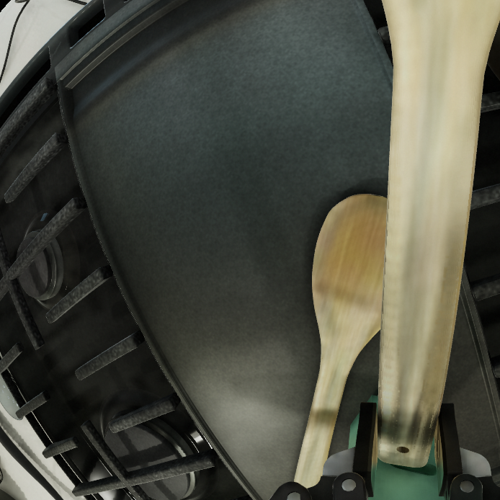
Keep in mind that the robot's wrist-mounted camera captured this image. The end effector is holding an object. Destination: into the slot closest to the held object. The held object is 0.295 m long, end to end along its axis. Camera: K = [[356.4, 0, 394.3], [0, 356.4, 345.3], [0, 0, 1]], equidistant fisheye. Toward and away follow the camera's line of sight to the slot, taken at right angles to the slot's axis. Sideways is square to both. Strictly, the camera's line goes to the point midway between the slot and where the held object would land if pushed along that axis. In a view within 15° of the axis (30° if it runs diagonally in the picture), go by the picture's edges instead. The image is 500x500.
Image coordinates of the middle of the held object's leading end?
(401, 460)

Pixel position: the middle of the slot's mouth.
(413, 466)

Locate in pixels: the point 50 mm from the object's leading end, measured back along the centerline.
(406, 412)

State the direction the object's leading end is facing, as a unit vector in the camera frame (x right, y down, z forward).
[-0.02, 0.68, 0.73]

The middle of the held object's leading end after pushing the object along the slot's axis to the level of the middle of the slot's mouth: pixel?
(400, 464)

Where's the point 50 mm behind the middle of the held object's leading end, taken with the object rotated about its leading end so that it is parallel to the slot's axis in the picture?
(428, 407)

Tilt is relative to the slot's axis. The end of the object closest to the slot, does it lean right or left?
It leans right.

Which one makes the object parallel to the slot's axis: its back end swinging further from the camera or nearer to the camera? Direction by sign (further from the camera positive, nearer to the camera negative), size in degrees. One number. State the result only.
8

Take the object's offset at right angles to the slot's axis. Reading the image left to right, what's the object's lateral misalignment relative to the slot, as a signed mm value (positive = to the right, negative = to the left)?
-6.9 mm

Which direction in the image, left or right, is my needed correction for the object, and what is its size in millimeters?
Right, 6.9 mm
